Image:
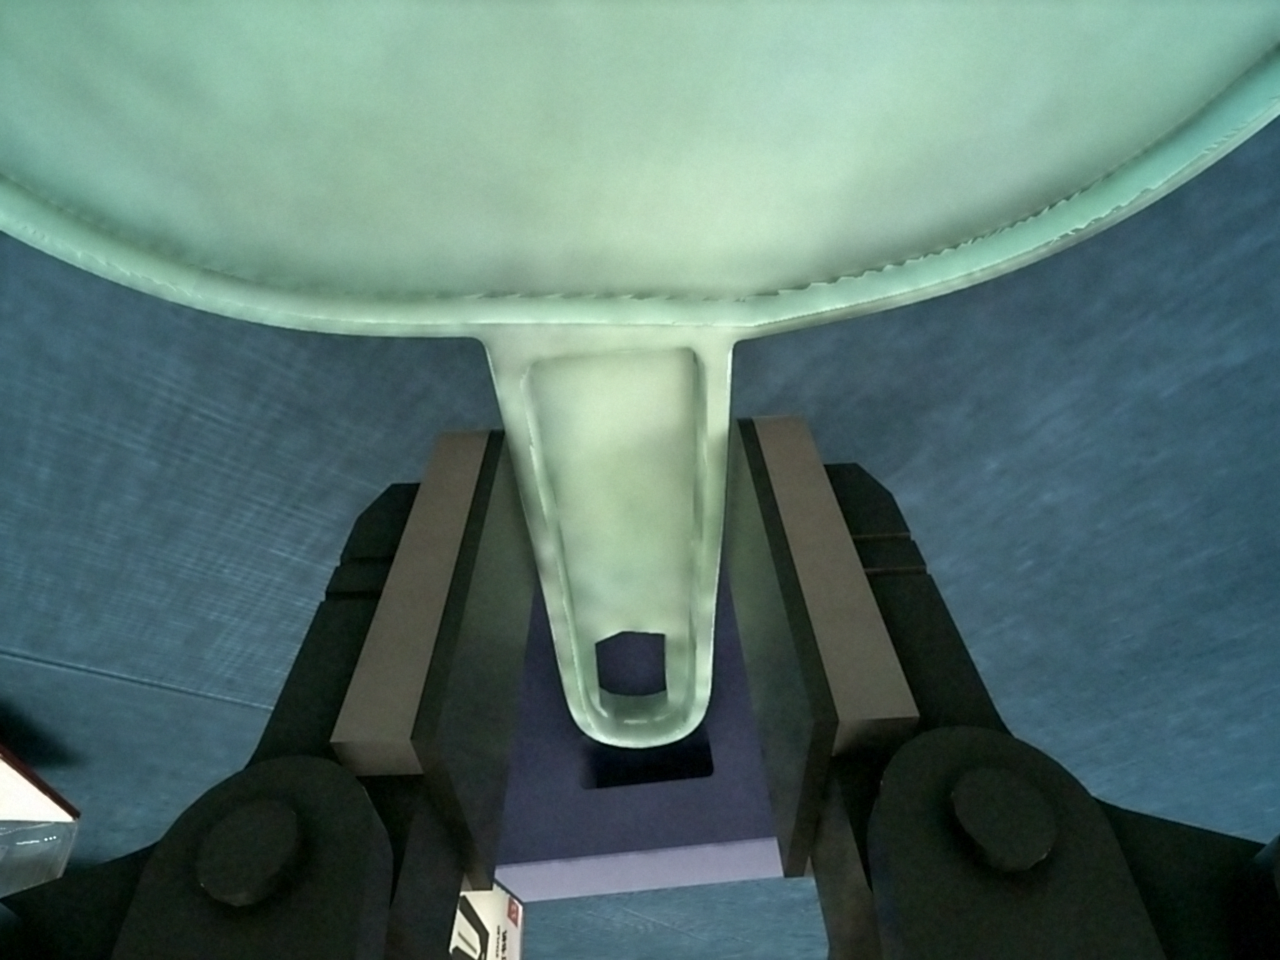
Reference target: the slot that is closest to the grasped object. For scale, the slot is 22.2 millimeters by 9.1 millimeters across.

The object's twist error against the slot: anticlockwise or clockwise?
The twist error is clockwise.
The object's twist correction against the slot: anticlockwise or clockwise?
The twist correction is anticlockwise.
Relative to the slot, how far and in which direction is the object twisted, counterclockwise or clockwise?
It's twisted 2° clockwise.
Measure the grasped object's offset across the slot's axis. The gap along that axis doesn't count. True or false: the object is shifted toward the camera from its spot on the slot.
False
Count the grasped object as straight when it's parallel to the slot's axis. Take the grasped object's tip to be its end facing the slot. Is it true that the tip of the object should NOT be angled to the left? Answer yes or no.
yes
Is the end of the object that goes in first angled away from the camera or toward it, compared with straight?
toward
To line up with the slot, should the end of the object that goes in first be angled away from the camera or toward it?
away
